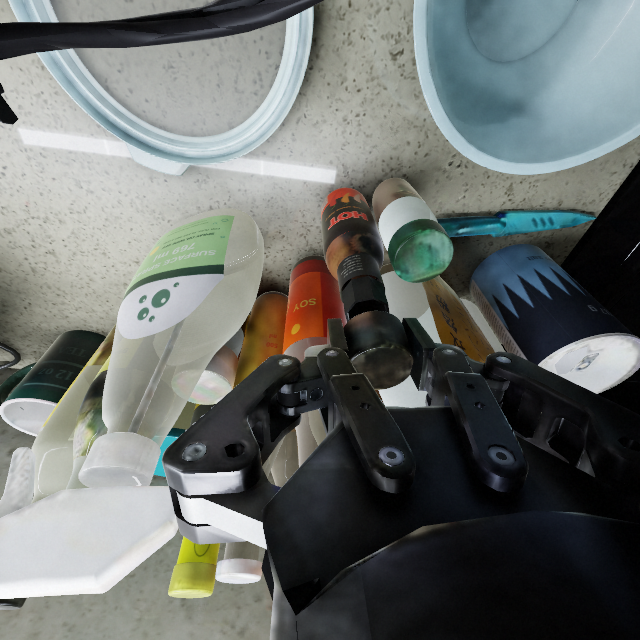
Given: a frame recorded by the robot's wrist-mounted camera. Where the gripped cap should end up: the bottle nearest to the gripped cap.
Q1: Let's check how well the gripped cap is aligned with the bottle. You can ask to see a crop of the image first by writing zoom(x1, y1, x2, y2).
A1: zoom(270, 260, 440, 430)
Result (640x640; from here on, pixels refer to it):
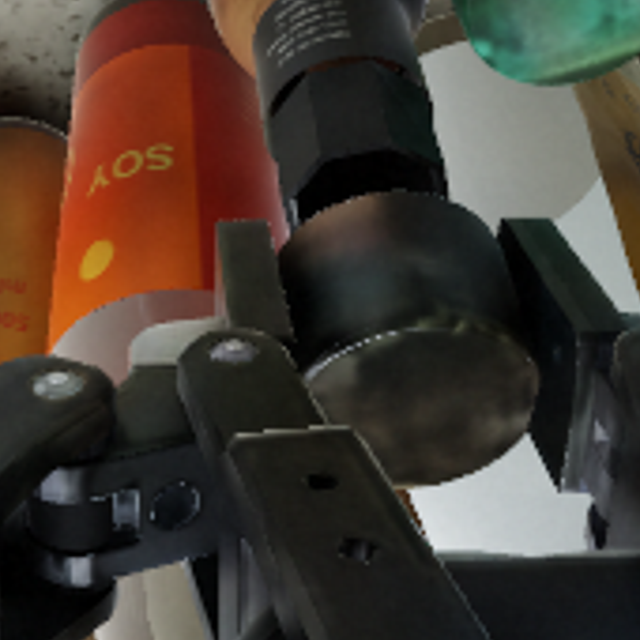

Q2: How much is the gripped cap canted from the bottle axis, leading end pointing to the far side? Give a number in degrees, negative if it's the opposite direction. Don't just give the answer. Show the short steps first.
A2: Leading end at (384,281)
20 mm back along its center line: (406,386)
If it were straight, that would be at (407,389)
The difference has a component of 2.8 px to the near side
At about 4.86 px/mm, that's 2.8 / 4.86 = 0.6 mm
Its tail end leans asin(0.6 / 20) = 2° that way, so its leading end points to the far side
Answer: 2

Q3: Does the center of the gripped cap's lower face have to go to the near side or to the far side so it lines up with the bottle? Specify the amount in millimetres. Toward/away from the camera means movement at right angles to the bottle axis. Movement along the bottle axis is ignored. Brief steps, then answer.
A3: Leading end at (384,281), bottle at (367,208)
Gap along the axis ≈ 23.4 mm
Pushed straight on, it lands at (361,176)
Its miss has a component of 32.4 px to the near side
Scale that way ≈ 4.67 px/mm
Offset = 32.4 / 4.67 = 6.9 mm
Answer: far side, 6.9 mm
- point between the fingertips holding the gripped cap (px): (376,280)
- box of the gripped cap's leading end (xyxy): [267, 189, 503, 361]
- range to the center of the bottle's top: 19.5 cm
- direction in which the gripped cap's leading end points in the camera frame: [-0.02, -0.65, 0.76]
